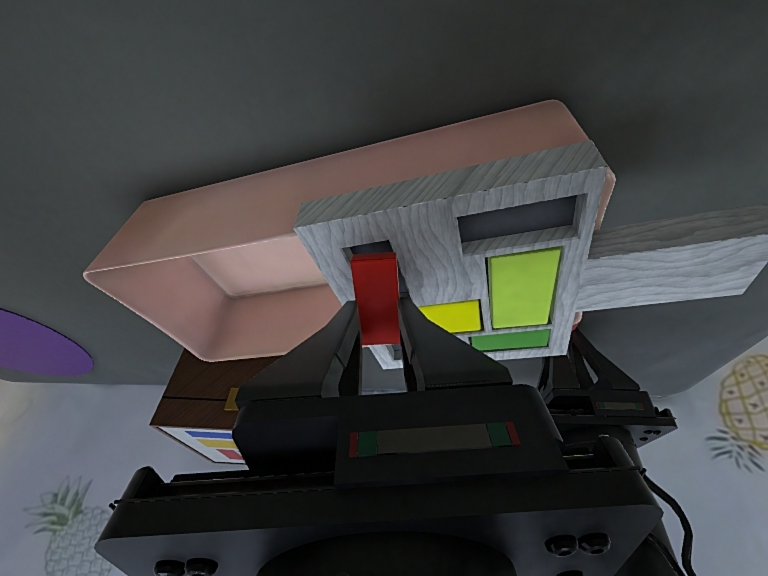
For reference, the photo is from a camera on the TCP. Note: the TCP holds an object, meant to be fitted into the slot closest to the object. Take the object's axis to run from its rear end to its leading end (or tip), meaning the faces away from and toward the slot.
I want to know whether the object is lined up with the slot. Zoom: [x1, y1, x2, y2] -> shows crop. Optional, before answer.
[310, 210, 460, 360]
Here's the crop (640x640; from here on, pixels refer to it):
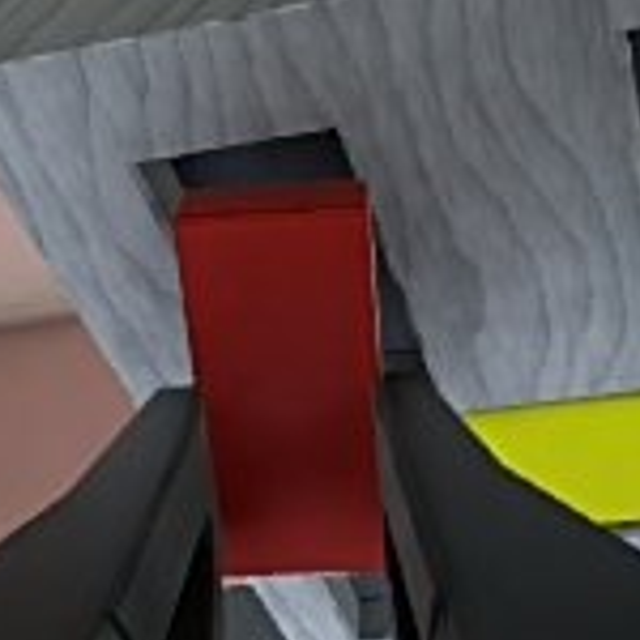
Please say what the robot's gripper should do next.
Swing the object's rear end 24° away from the camera, pivoting on its leading end. Roll it 11° counterclockwise, as seen from its rear end. Then push it straight in.
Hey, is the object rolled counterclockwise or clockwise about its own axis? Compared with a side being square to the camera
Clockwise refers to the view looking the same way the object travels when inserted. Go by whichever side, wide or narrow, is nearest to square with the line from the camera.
Counterclockwise
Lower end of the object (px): (292, 370)
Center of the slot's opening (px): (299, 293)
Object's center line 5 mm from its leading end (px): (289, 394)
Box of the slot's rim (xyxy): [129, 128, 442, 422]
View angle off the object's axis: 29°
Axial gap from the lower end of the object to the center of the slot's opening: 10.9 mm
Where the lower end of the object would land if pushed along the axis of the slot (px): (298, 292)
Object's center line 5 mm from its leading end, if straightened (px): (289, 408)
